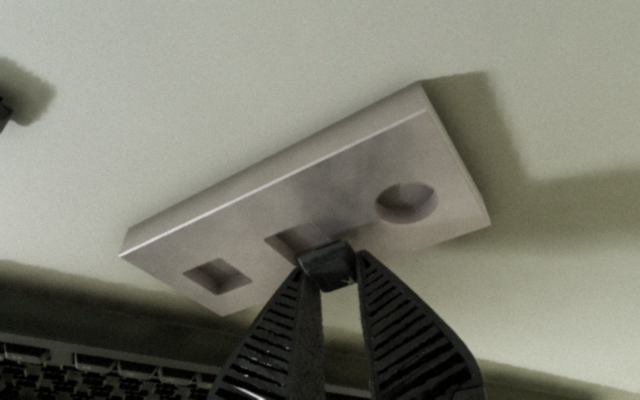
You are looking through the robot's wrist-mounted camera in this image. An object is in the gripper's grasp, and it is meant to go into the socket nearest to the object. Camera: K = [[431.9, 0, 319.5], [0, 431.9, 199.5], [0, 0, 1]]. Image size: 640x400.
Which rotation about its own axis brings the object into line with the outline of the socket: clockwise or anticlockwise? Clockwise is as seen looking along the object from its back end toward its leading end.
Anticlockwise
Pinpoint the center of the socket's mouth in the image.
(302, 244)
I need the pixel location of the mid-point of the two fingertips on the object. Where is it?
(336, 260)
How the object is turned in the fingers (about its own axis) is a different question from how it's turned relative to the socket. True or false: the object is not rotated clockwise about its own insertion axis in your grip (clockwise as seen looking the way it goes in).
True
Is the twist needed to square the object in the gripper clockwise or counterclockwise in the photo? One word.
clockwise
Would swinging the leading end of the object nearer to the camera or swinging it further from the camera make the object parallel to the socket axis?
Nearer
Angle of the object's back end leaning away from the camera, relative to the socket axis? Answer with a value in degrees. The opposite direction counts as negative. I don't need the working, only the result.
-8
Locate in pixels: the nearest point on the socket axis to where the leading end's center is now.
(302, 252)
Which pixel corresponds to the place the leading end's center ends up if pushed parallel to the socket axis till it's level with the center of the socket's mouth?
(333, 246)
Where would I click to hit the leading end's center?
(333, 253)
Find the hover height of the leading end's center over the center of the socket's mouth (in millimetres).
3.1
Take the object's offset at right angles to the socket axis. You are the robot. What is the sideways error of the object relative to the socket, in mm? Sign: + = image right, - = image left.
+10.8 mm
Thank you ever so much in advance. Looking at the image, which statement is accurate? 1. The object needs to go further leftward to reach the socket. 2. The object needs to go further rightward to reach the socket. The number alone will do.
1
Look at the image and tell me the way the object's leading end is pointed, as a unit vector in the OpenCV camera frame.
[0.01, -0.64, 0.77]
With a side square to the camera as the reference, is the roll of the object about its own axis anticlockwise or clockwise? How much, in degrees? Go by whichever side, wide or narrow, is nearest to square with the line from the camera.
27 degrees anticlockwise
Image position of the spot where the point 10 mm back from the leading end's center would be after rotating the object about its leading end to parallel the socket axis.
(334, 278)
